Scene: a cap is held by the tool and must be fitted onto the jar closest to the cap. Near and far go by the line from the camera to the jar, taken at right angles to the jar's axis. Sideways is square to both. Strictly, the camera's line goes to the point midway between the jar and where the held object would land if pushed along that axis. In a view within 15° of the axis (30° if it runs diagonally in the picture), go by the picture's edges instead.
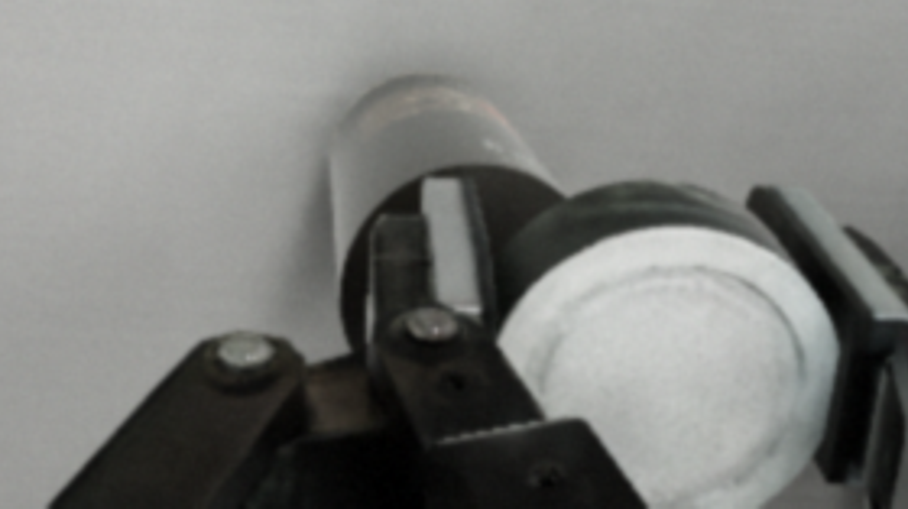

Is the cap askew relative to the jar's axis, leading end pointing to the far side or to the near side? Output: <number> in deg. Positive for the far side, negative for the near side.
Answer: -9
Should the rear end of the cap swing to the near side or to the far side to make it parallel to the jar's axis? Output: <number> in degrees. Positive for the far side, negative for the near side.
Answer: -9
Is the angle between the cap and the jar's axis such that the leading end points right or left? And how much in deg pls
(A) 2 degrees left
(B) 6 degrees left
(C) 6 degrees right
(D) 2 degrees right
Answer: C
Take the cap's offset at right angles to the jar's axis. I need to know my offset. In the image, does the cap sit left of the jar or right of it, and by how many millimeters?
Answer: Right of it, 16.7 mm
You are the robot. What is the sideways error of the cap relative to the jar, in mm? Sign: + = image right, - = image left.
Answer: +16.7 mm
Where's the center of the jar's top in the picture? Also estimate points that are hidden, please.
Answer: x=474, y=295
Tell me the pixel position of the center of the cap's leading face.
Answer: x=635, y=331
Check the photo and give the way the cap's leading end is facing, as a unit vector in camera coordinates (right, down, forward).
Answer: [-0.04, -0.32, 0.95]
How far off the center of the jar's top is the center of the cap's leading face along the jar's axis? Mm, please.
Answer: 33.2 mm
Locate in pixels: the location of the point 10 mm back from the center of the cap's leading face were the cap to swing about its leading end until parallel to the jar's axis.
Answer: x=658, y=363
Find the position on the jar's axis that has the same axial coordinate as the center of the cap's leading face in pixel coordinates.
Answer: x=510, y=388
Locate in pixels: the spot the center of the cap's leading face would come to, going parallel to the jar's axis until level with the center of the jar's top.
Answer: x=576, y=249
